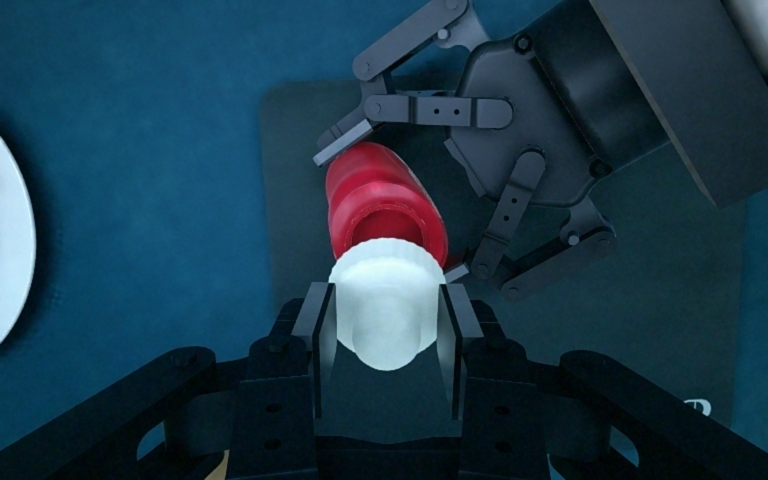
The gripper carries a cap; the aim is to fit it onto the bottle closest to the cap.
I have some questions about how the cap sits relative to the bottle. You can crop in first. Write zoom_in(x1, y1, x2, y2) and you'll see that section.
zoom_in(230, 160, 520, 450)
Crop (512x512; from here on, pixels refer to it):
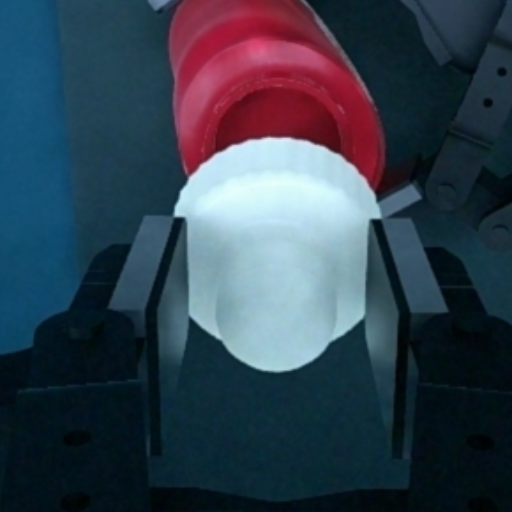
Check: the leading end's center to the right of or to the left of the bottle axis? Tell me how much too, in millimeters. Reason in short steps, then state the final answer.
Leading end at [277, 229], bottle at [278, 153]
Gap along the axis ≈ 12.2 mm
Pushed straight on, it lands at [277, 214]
Its miss has a component of 0.9 px to the left
Scale that way ≈ 5.06 px/mm
Offset = 0.9 / 5.06 = 0.2 mm
Final answer: Left, 0.2 mm
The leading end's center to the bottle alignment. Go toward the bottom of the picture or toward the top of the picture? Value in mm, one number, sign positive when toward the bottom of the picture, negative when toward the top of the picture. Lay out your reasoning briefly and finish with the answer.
Leading end at [277, 229], bottle at [278, 153]
Gap along the axis ≈ 12.2 mm
Pushed straight on, it lands at [277, 214]
Its miss has a component of 61.1 px toward the bottom of the picture
Scale that way ≈ 4.95 px/mm
Offset = 61.1 / 4.95 = 12.3 mm
Final answer: -12.3
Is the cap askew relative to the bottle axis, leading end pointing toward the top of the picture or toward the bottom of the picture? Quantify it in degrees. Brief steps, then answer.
Leading end at [277, 229]
30 mm back along its center line: [276, 330]
If it were straight, that would be at [277, 279]
The difference has a component of 54.2 px toward the bottom of the picture
At about 6.16 px/mm, that's 54.2 / 6.16 = 8.8 mm
Its back end leans asin(8.8 / 30) = 17° that way, so its leading end points toward the top of the picture
Final answer: Up, 17 degrees
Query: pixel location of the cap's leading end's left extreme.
[172, 229]
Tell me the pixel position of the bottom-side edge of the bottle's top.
[278, 228]
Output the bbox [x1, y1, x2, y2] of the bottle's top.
[202, 77, 354, 226]
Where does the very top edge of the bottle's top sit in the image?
[278, 76]
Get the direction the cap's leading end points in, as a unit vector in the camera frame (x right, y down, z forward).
[0.01, -0.44, 0.90]
